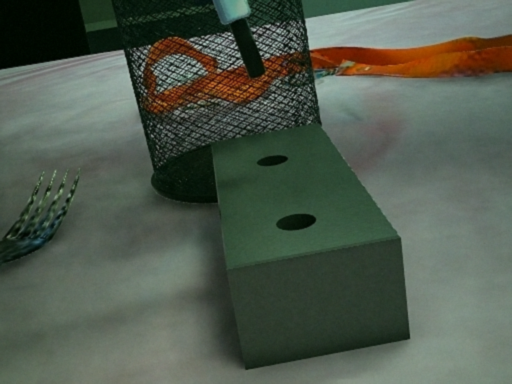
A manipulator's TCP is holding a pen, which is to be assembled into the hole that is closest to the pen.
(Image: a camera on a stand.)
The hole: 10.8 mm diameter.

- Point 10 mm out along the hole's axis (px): (268, 132)

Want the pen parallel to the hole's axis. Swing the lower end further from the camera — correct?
Yes

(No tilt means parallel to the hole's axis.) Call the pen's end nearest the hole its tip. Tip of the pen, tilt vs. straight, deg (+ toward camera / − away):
7°

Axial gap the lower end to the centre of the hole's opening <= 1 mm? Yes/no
No

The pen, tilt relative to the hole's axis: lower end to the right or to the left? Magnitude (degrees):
12° right
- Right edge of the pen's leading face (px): (267, 73)
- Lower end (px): (258, 76)
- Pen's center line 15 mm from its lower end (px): (241, 32)
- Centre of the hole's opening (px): (272, 160)
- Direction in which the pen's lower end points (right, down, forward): [0.36, 0.91, 0.21]
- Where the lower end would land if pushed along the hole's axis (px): (272, 162)

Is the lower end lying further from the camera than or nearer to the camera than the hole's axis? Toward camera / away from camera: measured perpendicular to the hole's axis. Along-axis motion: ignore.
Nearer

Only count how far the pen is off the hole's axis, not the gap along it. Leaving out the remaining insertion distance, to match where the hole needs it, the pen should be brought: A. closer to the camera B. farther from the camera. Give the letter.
B
